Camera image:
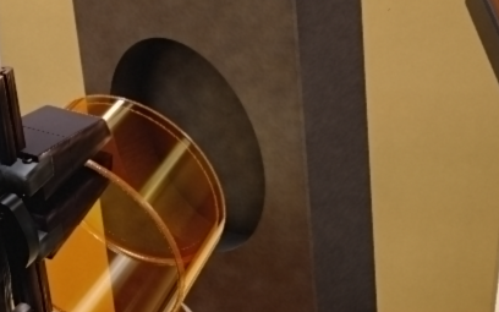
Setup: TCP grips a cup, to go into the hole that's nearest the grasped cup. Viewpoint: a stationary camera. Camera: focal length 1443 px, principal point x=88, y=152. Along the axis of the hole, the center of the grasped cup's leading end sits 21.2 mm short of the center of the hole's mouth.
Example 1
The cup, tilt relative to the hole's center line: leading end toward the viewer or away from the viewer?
away
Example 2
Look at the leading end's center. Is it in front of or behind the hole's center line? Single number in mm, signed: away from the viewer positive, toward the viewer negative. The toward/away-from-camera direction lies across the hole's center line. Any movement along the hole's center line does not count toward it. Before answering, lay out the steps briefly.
Leading end at x=133, y=180, hole at x=183, y=146
Gap along the axis ≈ 21.2 mm
Pushed straight in, it lands at x=175, y=160
Its miss has a component of 13.6 px away from the viewer
Scale that way ≈ 1.53 px/mm
Offset = 13.6 / 1.53 = 8.9 mm
So: 8.9
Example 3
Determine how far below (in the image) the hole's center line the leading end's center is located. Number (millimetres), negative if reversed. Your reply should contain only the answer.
3.5
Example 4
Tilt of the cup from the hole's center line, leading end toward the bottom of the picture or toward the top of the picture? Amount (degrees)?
19° up
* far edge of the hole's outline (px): x=126, y=173
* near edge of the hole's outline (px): x=248, y=115
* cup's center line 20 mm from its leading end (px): x=107, y=212
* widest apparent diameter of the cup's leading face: 206 px
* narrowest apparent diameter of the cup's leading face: 133 px
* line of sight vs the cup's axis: 50°
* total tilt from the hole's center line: 21°
